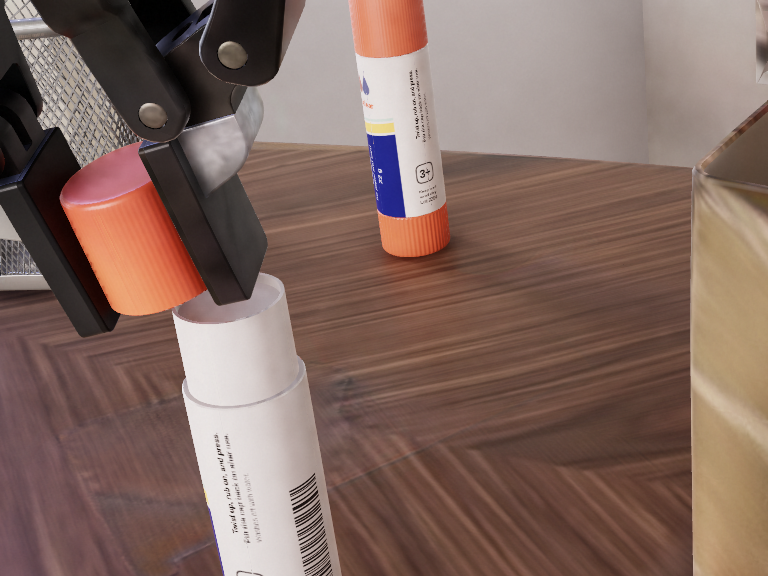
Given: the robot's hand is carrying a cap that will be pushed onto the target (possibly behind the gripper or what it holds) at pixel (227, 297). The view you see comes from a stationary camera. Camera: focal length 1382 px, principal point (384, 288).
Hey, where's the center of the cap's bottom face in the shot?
(171, 277)

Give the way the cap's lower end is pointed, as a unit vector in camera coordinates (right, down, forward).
[0.31, 0.82, 0.48]

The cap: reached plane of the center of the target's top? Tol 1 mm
no

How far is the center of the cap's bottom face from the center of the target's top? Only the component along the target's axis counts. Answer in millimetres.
7.5 mm

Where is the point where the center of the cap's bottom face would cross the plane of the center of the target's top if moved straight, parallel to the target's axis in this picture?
(178, 310)

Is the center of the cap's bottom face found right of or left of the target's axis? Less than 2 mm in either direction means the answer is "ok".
left

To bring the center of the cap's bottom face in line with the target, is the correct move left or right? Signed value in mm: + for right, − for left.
+10.5

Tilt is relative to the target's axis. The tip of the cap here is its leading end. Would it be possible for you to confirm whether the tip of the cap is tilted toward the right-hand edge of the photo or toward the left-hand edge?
It is tilted toward the right-hand edge.

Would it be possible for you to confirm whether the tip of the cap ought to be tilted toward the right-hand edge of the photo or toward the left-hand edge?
It ought to be tilted toward the left-hand edge.

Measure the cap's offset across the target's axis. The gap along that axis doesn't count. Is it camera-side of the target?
Yes.

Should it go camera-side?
No.

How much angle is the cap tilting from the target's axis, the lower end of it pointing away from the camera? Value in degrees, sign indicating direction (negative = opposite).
+2

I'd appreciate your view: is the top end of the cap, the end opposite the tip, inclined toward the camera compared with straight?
Yes

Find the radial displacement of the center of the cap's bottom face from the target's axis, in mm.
10.6 mm
